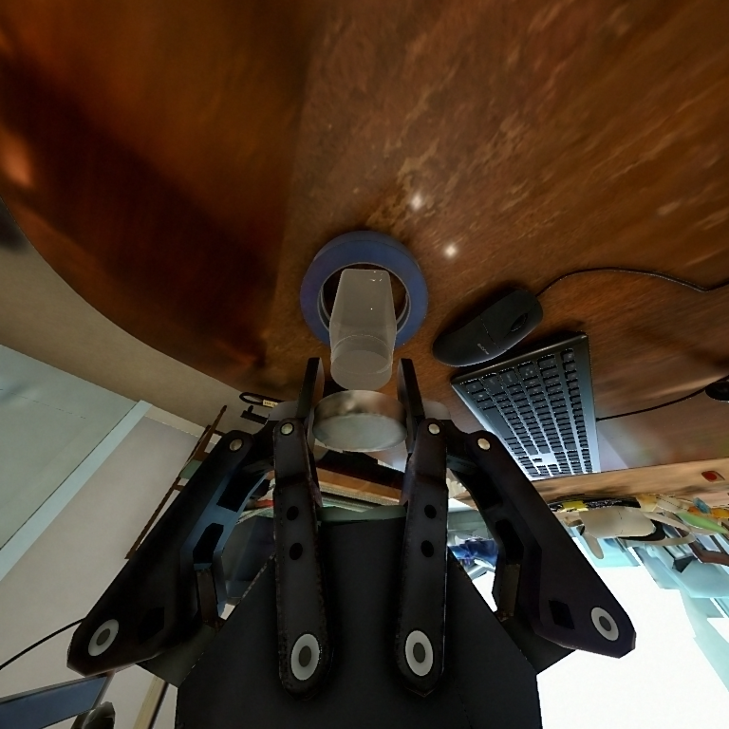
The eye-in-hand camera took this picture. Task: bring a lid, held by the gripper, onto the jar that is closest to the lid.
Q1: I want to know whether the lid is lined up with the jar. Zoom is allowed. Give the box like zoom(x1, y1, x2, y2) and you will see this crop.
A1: zoom(280, 300, 430, 450)
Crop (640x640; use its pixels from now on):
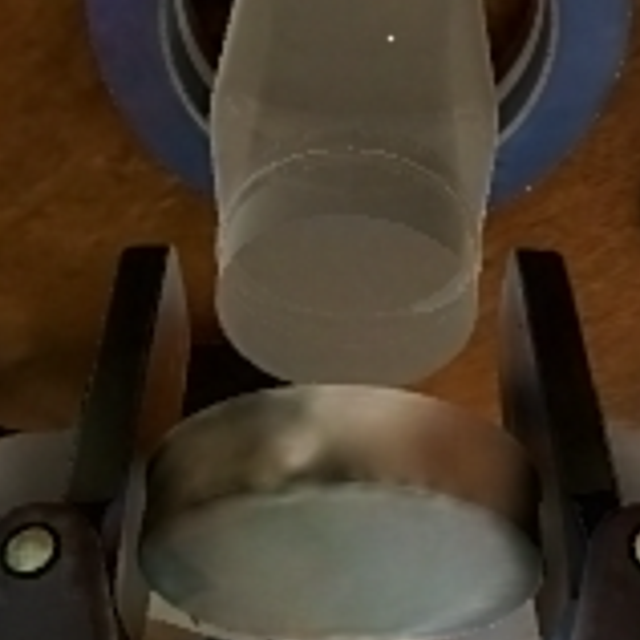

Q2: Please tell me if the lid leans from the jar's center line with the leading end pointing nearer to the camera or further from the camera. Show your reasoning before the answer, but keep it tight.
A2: If it were straight, the lid would be seen about 58° from end-on
It's seen about 62° from end-on
Its rear end leans 62 - 58 = 4° further from the camera, so its leading end points nearer to the camera
=> nearer

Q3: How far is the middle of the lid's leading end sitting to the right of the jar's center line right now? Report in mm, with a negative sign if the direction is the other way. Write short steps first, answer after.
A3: Leading end at (343, 491), jar at (346, 314)
Gap along the axis ≈ 28.4 mm
Pushed straight on, it lands at (350, 312)
Its miss has a component of 3.6 px to the right
Scale that way ≈ 7.2 px/mm
Offset = 3.6 / 7.2 = 0.5 mm
=> 0.5
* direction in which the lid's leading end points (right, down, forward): [0.02, -0.75, 0.66]
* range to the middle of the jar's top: 12.6 cm
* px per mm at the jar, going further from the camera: 4.9
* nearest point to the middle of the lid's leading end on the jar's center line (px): (338, 493)
